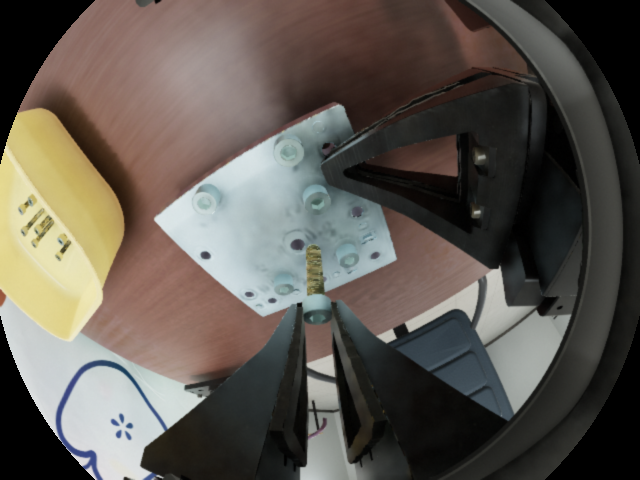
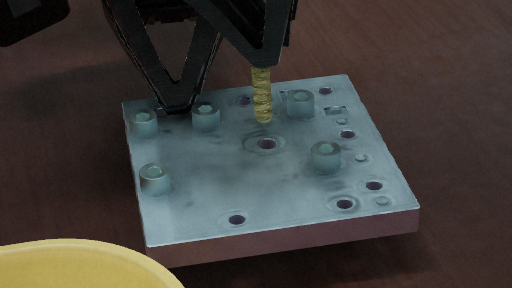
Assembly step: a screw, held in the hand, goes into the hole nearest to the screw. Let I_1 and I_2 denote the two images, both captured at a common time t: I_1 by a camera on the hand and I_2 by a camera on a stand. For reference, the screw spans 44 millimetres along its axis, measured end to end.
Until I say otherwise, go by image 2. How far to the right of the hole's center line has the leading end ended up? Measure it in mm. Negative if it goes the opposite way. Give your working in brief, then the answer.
Leading end at (263, 118), hole at (267, 143)
Gap along the axis ≈ 7.7 mm
Pushed straight in, it lands at (264, 133)
Its miss has a component of 2.7 px to the left
Scale that way ≈ 2.26 px/mm
Offset = 2.7 / 2.26 = 1.2 mm
Answer: -1.2
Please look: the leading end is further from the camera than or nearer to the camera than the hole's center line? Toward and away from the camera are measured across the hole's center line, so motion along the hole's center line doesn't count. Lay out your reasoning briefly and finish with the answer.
Image 2: leading end at (263, 118), hole at (267, 143)
Image 1: leading end at (313, 248), hole at (297, 245)
Let g be the gap along the axis, d the offset away from image 2's camera, and s the offset to the right in image 2
s ≈ -1.2 mm
In image 2 it looks 11.0 mm out along the axis: 0.84 g + 0.55 d = 11.0
In image 1 it looks 8.0 mm across the axis (right is positive): 0.98 d + 0.18 s = 8.0
Solving: g = 7.6 mm, d = 8.4 mm
Answer: Further
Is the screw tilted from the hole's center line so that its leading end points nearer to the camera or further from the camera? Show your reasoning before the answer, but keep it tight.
If it were straight, the screw would be seen about 58° from end-on
It's seen about 52° from end-on
Its rear end leans 58 - 52 = 6° nearer to the camera, so its leading end points further from the camera
Answer: Further
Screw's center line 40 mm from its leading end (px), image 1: (317, 311)
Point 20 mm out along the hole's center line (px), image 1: (301, 270)
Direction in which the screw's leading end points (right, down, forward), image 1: [-0.06, -0.63, 0.78]
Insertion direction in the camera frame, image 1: [-0.17, -0.62, 0.76]
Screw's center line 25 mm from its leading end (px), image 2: (260, 72)
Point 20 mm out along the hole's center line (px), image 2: (266, 104)
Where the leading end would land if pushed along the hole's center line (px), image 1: (311, 239)
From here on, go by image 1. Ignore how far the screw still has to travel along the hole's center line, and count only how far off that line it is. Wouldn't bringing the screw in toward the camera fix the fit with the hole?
No
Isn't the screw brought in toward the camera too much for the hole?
Yes
